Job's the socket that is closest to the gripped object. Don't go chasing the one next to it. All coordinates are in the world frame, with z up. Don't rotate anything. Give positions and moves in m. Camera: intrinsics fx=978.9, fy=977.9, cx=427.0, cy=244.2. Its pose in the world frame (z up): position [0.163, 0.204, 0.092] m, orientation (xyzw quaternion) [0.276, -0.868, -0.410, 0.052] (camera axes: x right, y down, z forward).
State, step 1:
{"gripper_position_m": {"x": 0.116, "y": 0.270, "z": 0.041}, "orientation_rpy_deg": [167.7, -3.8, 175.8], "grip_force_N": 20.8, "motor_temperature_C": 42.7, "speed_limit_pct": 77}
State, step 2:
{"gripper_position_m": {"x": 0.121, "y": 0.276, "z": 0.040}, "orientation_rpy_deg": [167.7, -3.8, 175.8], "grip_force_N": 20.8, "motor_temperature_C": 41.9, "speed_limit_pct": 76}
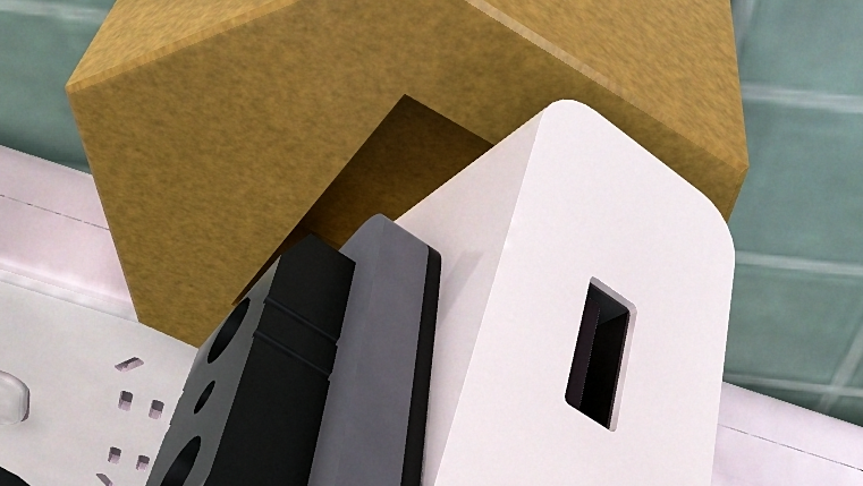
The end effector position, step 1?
{"x": 0.116, "y": 0.270, "z": 0.041}

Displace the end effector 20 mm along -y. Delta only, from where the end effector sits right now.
{"x": 0.000, "y": -0.020, "z": 0.000}
